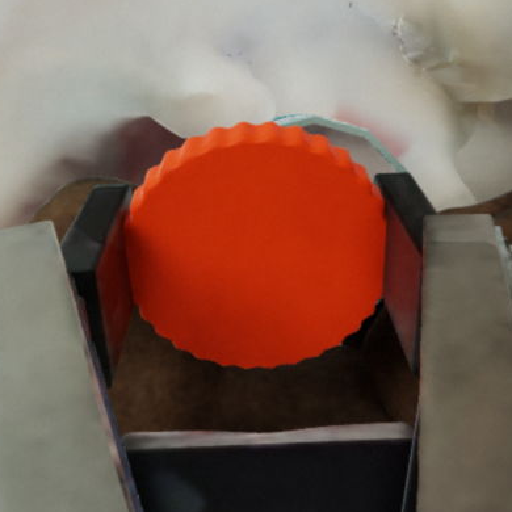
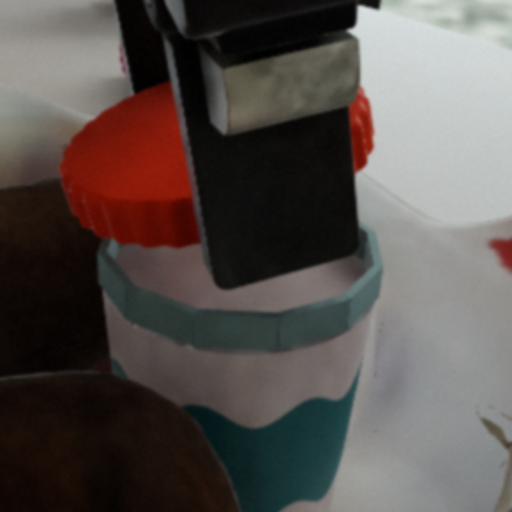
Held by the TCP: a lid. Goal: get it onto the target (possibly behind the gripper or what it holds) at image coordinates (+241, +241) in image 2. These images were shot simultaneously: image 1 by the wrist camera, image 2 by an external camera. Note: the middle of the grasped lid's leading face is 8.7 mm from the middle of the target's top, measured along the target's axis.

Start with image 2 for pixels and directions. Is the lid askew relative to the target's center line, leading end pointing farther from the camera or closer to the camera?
Farther

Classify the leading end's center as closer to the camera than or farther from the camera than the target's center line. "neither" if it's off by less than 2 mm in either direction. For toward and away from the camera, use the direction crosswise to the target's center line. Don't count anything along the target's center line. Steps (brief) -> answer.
Image 2: leading end at [221, 164], target at [241, 241]
Image 1: leading end at [256, 242], target at [311, 226]
Let g be the gap along the axis, d the offset away from image 2's camera, and s the offset to the right in image 2
s ≈ -3.8 mm
In image 2 it looks 12.8 mm out along the axis: 0.89 g + 0.46 d + 0.01 s = 12.8
In image 1 it looks -11.3 mm across the axis (right is positive): -0.81 d + 0.58 s = -11.3
Solving: g = 8.6 mm, d = 11.2 mm
Answer: Farther

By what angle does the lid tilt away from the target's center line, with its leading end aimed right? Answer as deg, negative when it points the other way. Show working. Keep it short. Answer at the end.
Leading end at [221, 164]
10 mm back along its center line: [208, 110]
If it were straight, that would be at [223, 107]
The difference has a component of 15.4 px left
At about 6.13 px/mm, that's 15.4 / 6.13 = 2.5 mm
Its tail end leans asin(2.5 / 10) = 14° that way, so its leading end points right
Answer: +14
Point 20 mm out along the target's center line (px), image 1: [322, 254]
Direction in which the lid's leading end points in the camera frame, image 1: [-0.02, -0.45, 0.89]
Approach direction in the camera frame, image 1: [-0.02, -0.20, 0.98]
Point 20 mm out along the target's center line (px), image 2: [247, 124]
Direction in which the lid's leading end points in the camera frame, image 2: [0.20, 0.85, 0.49]
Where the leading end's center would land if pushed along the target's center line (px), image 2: [220, 210]
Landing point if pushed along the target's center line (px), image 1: [256, 231]
